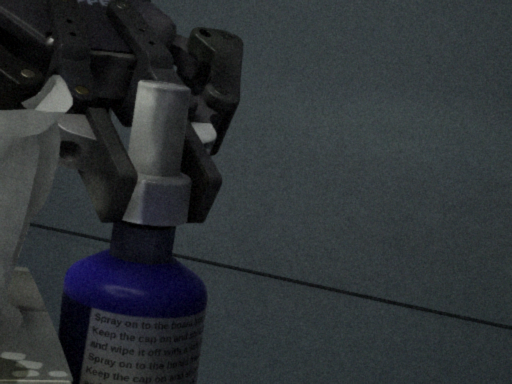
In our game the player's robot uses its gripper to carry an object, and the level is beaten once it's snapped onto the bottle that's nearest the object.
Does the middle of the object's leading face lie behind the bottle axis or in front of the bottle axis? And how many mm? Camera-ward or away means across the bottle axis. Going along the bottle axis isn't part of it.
0 mm
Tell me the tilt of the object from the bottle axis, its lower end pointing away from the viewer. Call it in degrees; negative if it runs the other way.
2
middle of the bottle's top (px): (145, 223)
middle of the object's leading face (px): (146, 215)
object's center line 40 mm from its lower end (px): (162, 102)
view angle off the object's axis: 76°
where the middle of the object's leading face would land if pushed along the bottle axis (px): (145, 222)
